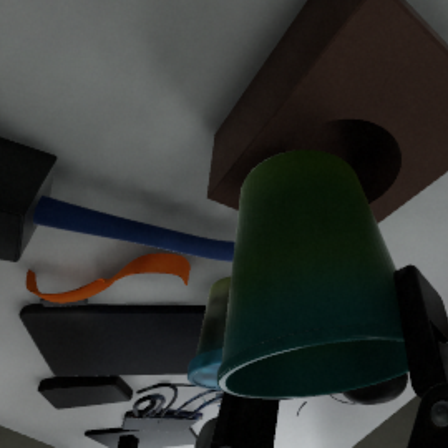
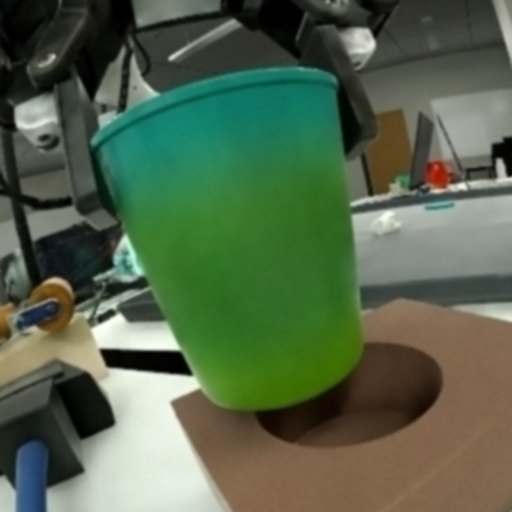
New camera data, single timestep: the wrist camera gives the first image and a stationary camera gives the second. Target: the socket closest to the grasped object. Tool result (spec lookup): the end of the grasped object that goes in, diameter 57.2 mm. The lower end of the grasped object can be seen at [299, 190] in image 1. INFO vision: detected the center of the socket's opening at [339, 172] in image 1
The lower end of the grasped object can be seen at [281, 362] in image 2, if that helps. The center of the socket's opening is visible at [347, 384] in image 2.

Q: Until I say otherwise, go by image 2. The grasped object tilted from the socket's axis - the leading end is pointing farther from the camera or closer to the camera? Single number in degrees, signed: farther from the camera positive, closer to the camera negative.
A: 3.8
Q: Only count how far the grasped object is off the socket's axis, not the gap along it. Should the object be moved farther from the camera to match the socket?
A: No
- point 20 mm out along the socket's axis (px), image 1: [347, 203]
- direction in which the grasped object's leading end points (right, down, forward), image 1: [-0.13, -0.78, 0.61]
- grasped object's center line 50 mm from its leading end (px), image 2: [236, 203]
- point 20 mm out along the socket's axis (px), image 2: [334, 324]
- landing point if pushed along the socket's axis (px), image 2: [288, 387]
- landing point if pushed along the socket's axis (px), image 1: [298, 176]
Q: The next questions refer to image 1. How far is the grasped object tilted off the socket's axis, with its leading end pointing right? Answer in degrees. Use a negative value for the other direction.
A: -0.9
